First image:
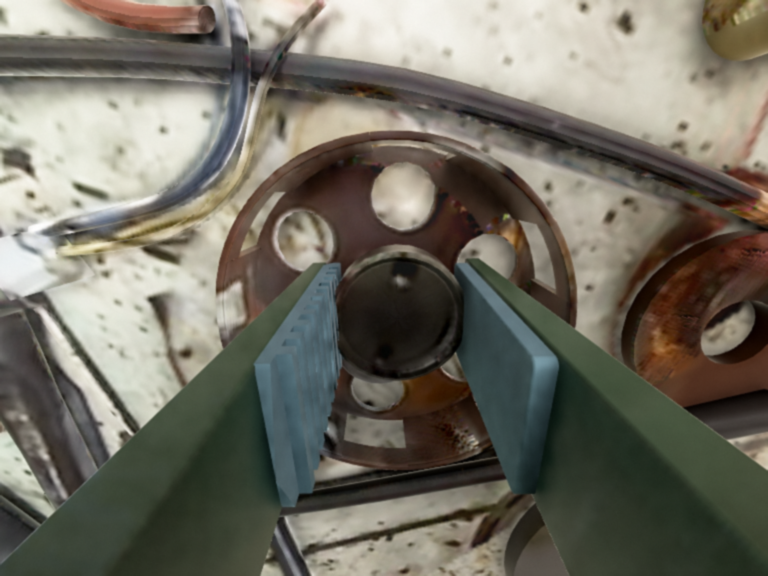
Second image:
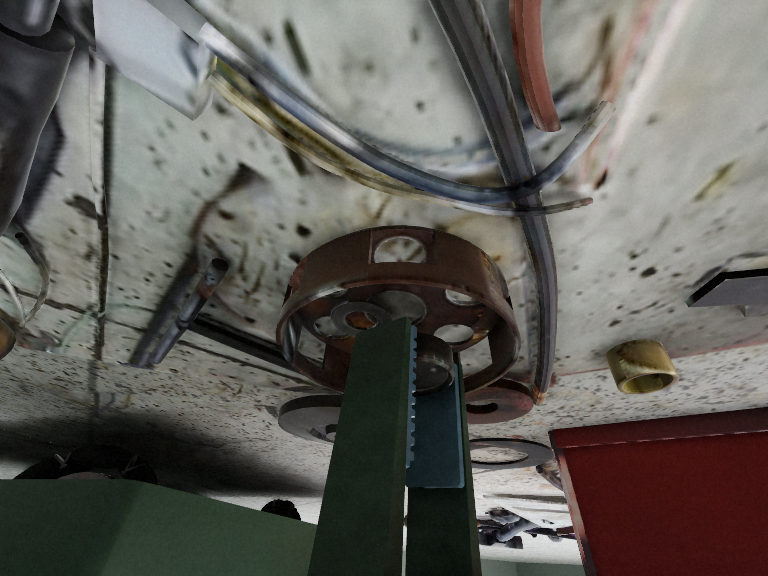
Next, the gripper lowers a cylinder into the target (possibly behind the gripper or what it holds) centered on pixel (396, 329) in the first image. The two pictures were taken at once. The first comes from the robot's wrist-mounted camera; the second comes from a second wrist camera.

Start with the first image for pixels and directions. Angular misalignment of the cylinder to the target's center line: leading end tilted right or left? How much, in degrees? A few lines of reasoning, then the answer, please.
Leading end at (396, 304)
10 mm back along its center line: (397, 319)
If it were straight, that would be at (397, 319)
The difference has a component of 0.0 px left
At about 4.23 px/mm, that's 0.0 / 4.23 = 0.0 mm
Its back end leans asin(0.0 / 10) = 0° that way
=> 0°
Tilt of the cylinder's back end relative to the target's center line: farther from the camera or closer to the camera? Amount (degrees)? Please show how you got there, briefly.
If it were straight, the cylinder would be seen about 21° from end-on
It's seen about 20° from end-on
Its back end leans 21 - 20 = 1° closer to the camera, so its leading end points farther from the camera
=> Closer, 1°
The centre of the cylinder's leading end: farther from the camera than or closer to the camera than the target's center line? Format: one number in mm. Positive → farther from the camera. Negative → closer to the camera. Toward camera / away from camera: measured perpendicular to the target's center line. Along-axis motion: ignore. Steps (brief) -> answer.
The first image: leading end at (396, 304), target at (396, 329)
The second image: leading end at (411, 353), target at (396, 356)
Let g be the gap along the axis, d the offset away from the first image's camera, and s the offset to the right in the first image
s ≈ 0.5 mm
In the first image it looks -6.5 mm out along the axis: 0.42 g + 0.91 d - 0.01 s = -6.5
In the second image it looks -1.4 mm out along the axis: 0.88 g + 0.3 d + 0.37 s = -1.4
Solving: g = 0.8 mm, d = -7.5 mm
=> -7.5
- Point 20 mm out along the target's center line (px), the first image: (398, 368)
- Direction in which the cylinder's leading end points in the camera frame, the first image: [0.01, -0.30, 0.95]
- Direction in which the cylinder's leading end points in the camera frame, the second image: [0.05, -0.76, 0.65]
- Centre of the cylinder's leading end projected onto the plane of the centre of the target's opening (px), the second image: (411, 351)
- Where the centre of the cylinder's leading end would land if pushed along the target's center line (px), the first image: (396, 303)
